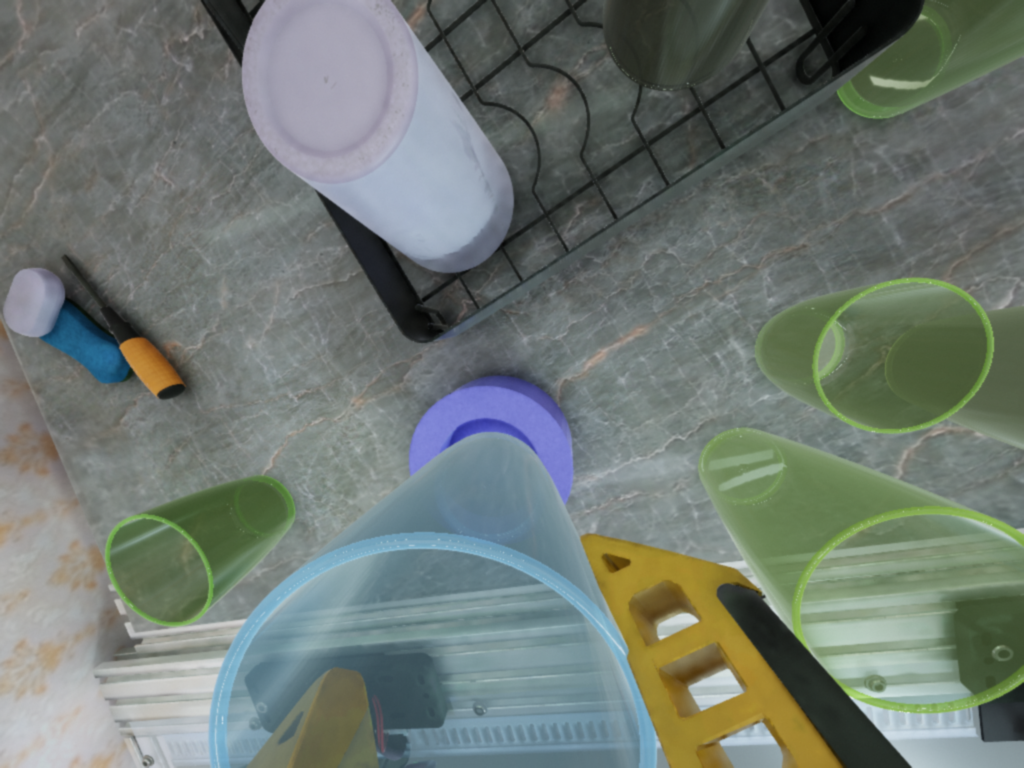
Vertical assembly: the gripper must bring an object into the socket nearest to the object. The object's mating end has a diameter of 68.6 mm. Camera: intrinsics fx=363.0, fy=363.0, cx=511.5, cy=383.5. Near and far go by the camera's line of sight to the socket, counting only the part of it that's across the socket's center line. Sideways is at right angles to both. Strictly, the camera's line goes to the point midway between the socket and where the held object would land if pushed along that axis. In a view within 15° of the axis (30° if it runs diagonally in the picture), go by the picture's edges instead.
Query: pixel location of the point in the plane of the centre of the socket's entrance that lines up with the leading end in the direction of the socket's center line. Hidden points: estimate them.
x=502, y=461
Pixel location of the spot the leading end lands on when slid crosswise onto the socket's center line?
x=474, y=495
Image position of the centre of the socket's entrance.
x=488, y=468
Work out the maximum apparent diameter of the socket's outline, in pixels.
104
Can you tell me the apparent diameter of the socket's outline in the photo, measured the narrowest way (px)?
96
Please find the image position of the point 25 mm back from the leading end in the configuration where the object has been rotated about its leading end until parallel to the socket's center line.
x=481, y=509
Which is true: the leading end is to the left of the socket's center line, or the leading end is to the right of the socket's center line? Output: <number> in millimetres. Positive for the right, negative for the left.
7
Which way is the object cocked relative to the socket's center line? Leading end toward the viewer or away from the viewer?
away
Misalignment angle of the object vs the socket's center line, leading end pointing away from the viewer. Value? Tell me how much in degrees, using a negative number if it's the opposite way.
8
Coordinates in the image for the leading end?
x=491, y=487
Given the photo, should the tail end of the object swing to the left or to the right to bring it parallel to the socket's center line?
left
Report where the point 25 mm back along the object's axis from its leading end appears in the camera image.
x=487, y=504
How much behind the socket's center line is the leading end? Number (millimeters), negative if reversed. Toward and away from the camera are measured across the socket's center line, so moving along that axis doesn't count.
-9
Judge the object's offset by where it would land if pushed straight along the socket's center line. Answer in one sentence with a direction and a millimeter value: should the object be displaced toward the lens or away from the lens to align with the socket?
It should be displaced 9 mm away from the lens.
